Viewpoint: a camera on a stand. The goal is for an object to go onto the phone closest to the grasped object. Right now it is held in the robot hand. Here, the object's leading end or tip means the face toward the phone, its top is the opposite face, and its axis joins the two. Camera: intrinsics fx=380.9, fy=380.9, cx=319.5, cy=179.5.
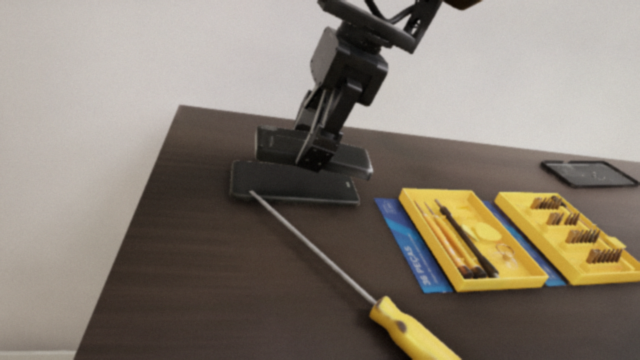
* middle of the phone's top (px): (295, 180)
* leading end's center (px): (311, 157)
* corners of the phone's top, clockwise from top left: (232, 159), (348, 169), (361, 202), (230, 194)
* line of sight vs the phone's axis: 56°
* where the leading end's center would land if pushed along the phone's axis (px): (306, 182)
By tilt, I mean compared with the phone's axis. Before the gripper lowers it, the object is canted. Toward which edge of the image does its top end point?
Right
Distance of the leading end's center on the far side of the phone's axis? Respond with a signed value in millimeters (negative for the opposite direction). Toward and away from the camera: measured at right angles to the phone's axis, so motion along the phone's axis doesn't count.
-1
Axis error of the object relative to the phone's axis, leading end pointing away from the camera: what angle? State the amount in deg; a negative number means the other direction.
-1
